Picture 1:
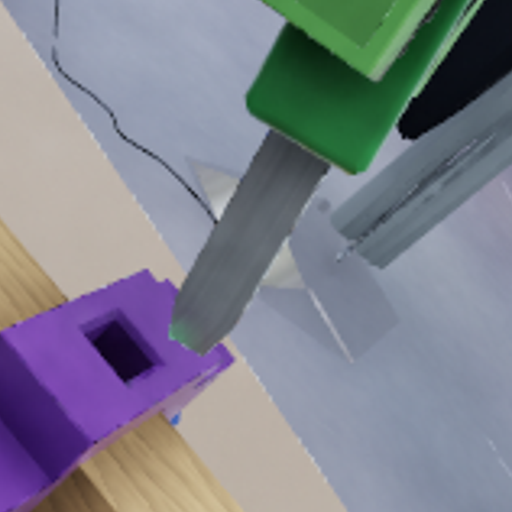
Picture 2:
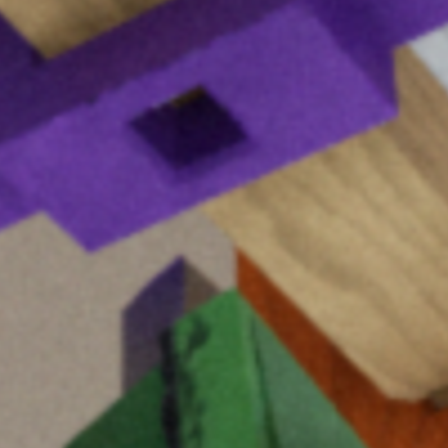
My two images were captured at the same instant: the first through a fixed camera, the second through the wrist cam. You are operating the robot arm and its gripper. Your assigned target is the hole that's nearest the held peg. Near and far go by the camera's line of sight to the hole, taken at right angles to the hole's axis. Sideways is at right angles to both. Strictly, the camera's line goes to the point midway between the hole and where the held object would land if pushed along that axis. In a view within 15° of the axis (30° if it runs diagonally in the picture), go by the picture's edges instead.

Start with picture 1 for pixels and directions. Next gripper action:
Swing the held peg's rear end 15° toward the bottom of the picture and 16° toward the viewer, pivoting on its leading end. Twist it 11° clockwise, as seen from its rear end. Move the held peg 5.6 mm toward the top of the picture and 6.1 mm away from the viewer. Then slide it straight in.
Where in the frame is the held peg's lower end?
(188, 342)
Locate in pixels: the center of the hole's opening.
(123, 346)
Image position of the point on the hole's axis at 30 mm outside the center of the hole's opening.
(268, 200)
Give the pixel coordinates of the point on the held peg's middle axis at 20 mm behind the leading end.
(269, 203)
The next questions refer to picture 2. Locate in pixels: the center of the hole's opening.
(188, 136)
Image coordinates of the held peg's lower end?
(180, 286)
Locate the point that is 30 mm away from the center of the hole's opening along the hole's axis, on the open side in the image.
(189, 388)
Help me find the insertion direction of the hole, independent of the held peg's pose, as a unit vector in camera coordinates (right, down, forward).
[0.00, -0.83, 0.56]
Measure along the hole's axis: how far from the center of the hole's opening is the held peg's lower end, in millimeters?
11.7 mm
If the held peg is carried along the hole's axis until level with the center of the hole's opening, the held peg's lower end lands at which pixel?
(180, 194)
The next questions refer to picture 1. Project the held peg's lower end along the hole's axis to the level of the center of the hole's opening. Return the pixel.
(134, 395)
